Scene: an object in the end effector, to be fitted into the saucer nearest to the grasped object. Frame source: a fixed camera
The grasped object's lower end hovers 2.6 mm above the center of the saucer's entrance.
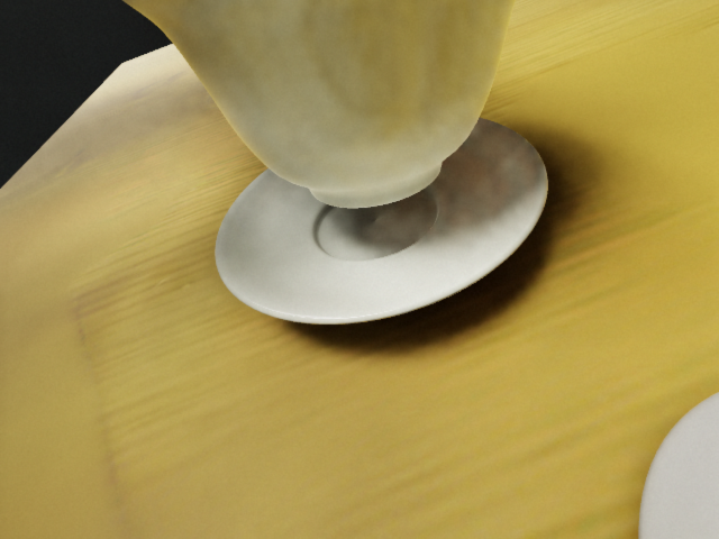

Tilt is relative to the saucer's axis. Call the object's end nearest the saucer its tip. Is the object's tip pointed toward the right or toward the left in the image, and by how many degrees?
Toward the left, 5°
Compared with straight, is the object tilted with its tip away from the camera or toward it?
It's tilted with its tip toward the camera.
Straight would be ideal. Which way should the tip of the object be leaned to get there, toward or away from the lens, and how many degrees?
Away from the lens, 6°
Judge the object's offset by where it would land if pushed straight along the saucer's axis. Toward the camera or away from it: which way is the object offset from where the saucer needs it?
Away
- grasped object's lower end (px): [374, 176]
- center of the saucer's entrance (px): [367, 189]
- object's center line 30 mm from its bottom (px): [353, 56]
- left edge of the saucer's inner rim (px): [227, 232]
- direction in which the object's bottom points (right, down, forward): [0.19, 0.78, 0.59]
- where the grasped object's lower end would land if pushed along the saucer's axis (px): [376, 184]
